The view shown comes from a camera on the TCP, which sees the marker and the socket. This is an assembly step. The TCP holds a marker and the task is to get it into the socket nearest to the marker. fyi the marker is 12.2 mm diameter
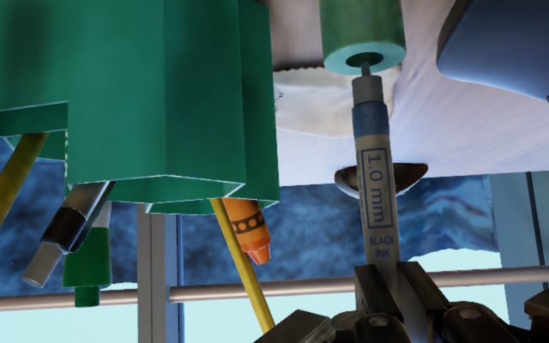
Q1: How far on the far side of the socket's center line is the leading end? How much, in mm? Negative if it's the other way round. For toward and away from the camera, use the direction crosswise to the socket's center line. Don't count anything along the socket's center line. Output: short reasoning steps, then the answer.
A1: Leading end at [364, 62], socket at [364, 59]
Gap along the axis ≈ 2.0 mm
Pushed straight in, it lands at [364, 56]
Its miss has a component of 3.4 px closer to the camera
Scale that way ≈ 1.11 px/mm
Offset = 3.4 / 1.11 = 3.1 mm
Answer: -3.1
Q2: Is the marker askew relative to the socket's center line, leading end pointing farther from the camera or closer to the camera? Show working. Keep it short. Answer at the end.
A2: If it were straight, the marker would be seen about 68° from end-on
It's seen about 71° from end-on
Its back end leans 71 - 68 = 3° farther from the camera, so its leading end points closer to the camera
Answer: Closer
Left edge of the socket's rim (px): [345, 62]
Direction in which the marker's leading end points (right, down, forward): [-0.06, -0.99, 0.14]
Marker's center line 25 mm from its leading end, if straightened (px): [371, 131]
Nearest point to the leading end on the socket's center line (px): [365, 65]
